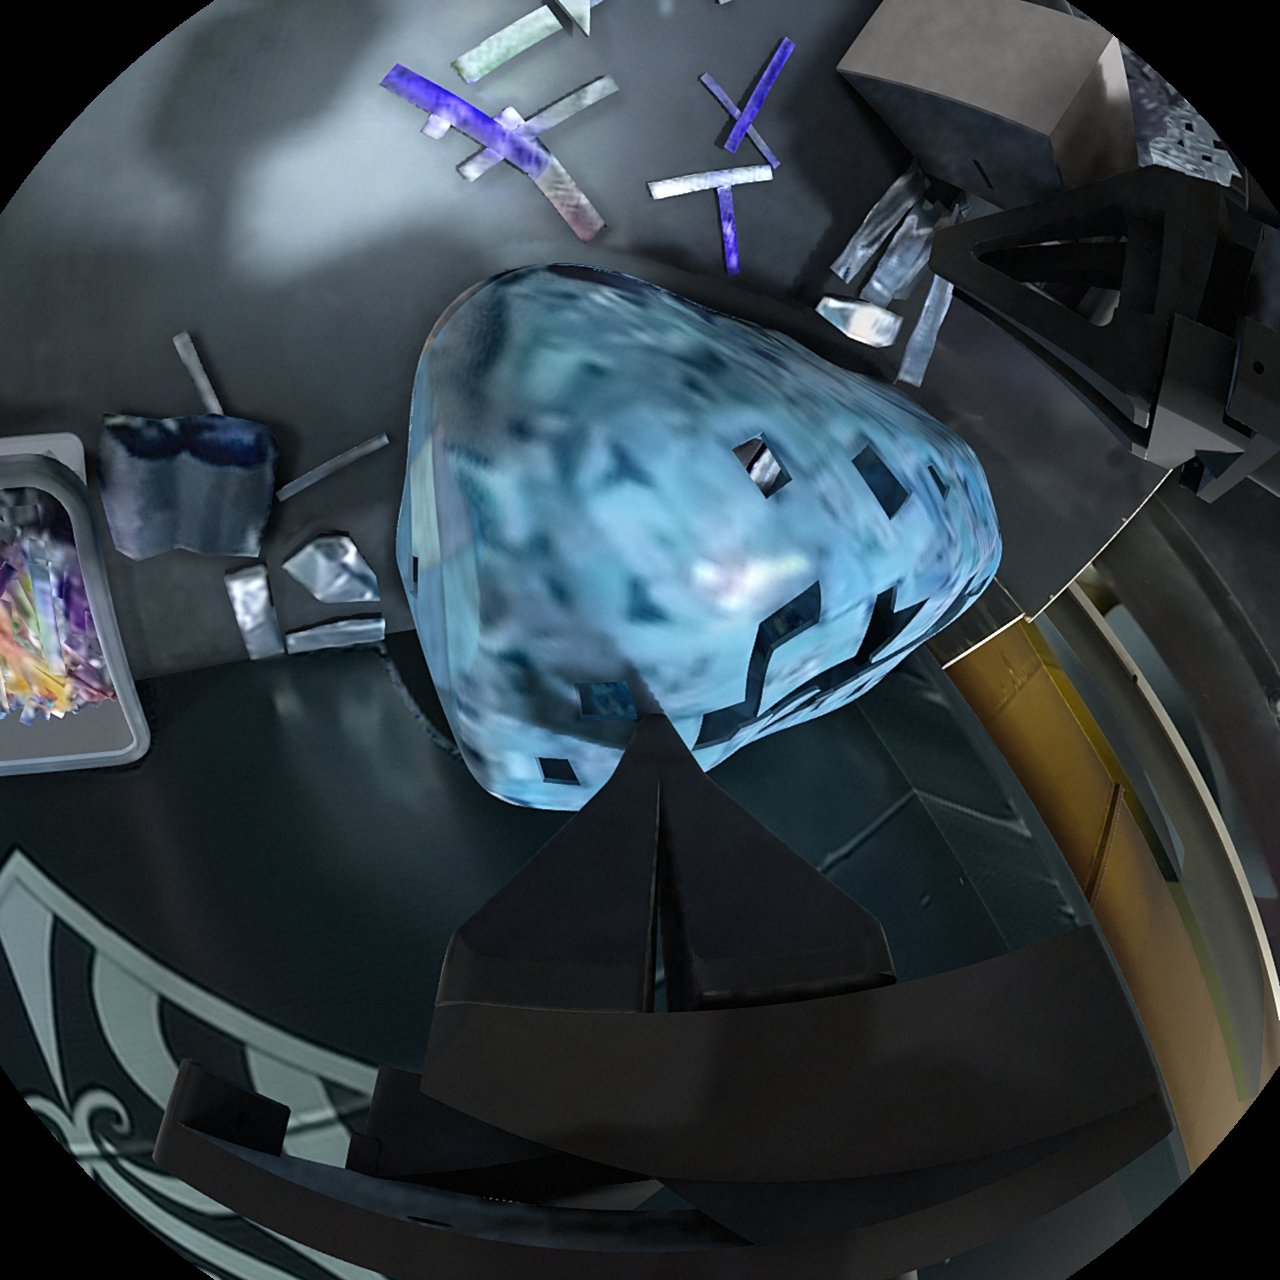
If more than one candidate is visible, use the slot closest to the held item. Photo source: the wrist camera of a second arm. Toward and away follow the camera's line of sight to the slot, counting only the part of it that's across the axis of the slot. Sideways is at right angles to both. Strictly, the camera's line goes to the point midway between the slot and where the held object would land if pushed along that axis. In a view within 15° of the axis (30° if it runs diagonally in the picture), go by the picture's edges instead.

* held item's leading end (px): [964, 216]
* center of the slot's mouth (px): [983, 174]
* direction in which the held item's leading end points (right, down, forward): [0.27, -0.82, -0.51]
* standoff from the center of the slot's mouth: 18 mm
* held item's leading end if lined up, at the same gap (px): [958, 212]
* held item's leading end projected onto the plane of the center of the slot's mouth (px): [990, 179]
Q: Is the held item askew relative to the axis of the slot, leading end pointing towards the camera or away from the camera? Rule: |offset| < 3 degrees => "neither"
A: away
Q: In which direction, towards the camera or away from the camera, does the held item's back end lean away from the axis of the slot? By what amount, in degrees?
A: towards, 9.2 degrees
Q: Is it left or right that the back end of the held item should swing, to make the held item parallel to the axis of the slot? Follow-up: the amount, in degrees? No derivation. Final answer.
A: left, 13.7 degrees
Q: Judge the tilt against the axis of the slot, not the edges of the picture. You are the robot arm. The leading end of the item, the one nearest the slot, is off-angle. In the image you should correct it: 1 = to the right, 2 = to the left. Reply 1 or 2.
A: 1
